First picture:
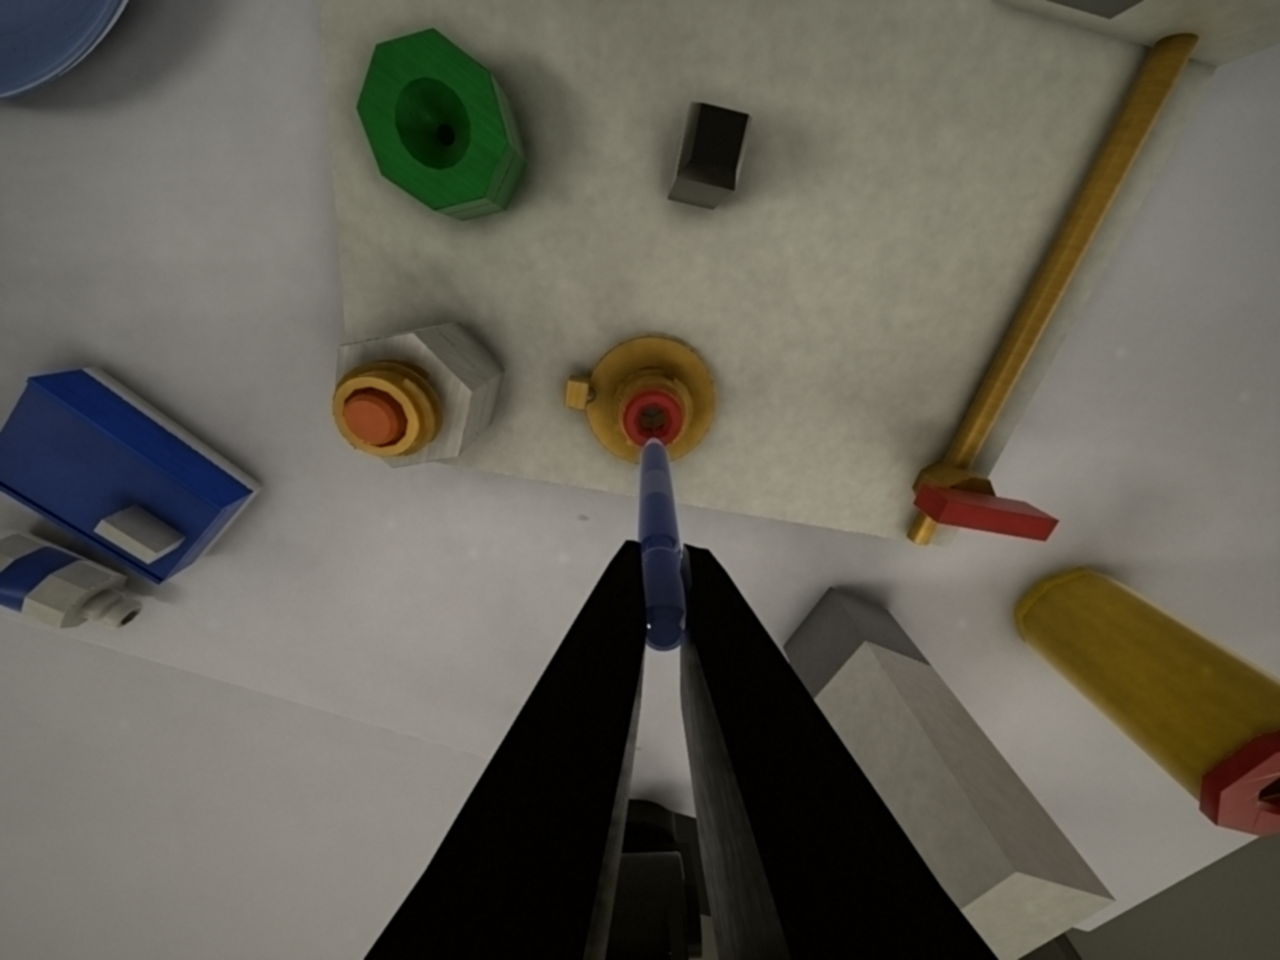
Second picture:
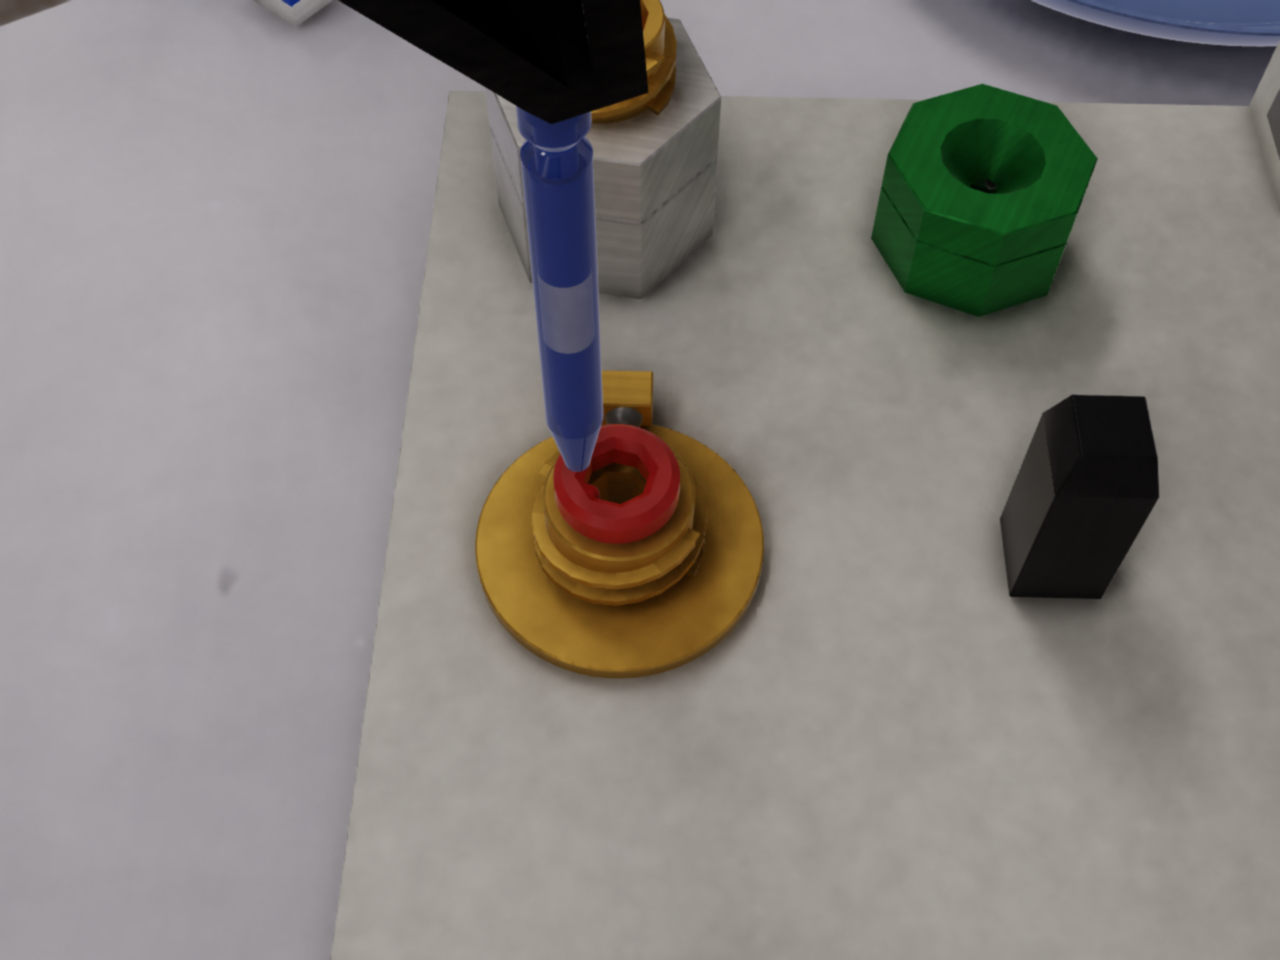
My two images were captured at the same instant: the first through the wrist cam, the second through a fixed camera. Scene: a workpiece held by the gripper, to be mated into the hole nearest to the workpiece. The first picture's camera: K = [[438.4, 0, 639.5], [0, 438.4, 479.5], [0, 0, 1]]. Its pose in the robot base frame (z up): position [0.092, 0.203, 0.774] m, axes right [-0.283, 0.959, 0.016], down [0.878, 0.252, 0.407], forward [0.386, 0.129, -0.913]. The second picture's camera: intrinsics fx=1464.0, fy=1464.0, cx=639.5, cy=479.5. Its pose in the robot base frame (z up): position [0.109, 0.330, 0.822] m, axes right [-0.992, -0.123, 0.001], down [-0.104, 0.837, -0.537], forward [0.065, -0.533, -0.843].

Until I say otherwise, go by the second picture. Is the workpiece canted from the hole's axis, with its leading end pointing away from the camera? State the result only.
No
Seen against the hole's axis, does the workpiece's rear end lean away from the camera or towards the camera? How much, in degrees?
Away, 2°
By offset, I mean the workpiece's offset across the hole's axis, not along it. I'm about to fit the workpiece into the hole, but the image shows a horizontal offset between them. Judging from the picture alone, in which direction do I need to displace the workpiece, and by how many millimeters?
Right, 5.4 mm.
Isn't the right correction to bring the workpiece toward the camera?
No
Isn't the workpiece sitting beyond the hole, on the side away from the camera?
No
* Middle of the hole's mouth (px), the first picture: x=653, y=421
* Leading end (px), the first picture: x=653, y=443
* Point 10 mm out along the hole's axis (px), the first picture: x=654, y=431
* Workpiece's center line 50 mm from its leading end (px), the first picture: x=658, y=529
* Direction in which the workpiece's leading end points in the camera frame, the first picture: [0.01, -0.41, 0.91]
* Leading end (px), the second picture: x=577, y=462
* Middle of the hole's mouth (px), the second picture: x=616, y=471
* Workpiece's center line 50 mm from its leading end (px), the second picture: x=560, y=204
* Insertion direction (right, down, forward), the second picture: [0.00, 0.54, 0.84]
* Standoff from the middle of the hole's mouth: 3.8 mm
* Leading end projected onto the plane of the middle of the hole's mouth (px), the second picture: x=578, y=477
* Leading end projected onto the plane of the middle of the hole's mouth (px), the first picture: x=653, y=438
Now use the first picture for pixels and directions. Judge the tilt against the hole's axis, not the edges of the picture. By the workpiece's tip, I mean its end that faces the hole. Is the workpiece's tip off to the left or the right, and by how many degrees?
The right, 2°
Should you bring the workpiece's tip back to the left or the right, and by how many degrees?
The left, 2°
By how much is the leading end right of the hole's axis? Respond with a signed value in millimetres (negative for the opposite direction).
-0.8
